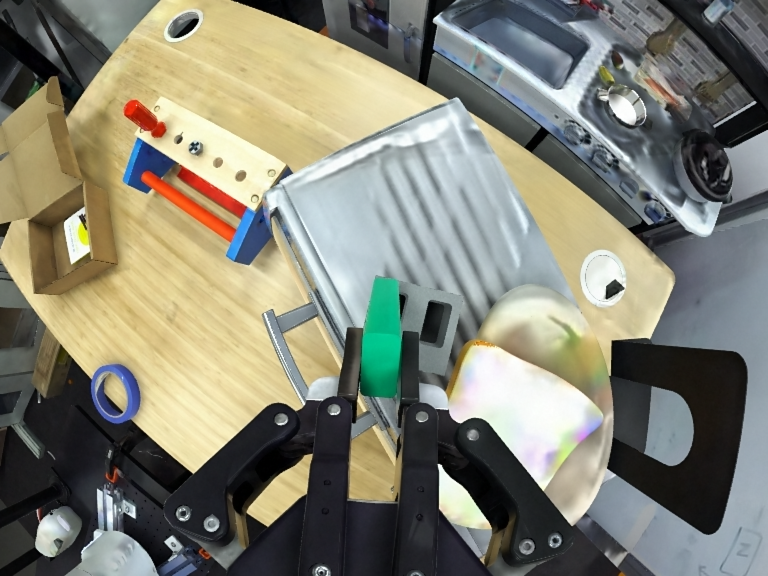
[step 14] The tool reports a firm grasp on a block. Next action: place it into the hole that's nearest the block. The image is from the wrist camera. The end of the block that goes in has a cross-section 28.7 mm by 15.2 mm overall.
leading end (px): [384, 300]
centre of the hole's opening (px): [391, 313]
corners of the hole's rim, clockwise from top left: [385, 288], [409, 294], [398, 338], [374, 333]
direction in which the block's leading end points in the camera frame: [0.02, -0.26, 0.97]
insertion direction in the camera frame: [0.01, 0.05, 1.00]
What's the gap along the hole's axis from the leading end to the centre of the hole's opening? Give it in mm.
Hard to tell when looking along the axis: about 1 to 26 mm. A side view would help.
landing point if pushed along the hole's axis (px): [384, 301]
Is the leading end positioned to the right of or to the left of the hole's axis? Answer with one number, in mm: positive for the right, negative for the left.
-4.6
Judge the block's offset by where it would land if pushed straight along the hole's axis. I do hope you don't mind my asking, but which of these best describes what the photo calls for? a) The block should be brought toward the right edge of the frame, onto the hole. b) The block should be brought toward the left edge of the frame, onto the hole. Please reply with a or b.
a
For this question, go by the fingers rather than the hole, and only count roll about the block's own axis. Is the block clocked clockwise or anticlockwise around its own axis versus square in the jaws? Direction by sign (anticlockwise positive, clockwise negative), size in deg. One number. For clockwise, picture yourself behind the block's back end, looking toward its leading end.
1
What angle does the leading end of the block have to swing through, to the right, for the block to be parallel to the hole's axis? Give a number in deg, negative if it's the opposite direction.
-1
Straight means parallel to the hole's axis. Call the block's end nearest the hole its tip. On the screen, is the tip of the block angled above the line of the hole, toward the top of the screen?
Yes
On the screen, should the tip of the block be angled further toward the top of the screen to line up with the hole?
No
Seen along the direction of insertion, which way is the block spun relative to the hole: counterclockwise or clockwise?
It's spun counterclockwise.
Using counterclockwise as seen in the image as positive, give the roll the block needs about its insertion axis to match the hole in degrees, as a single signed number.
-9
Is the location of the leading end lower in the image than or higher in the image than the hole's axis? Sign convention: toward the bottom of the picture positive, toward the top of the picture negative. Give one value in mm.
-8.0
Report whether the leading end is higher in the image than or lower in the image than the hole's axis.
higher
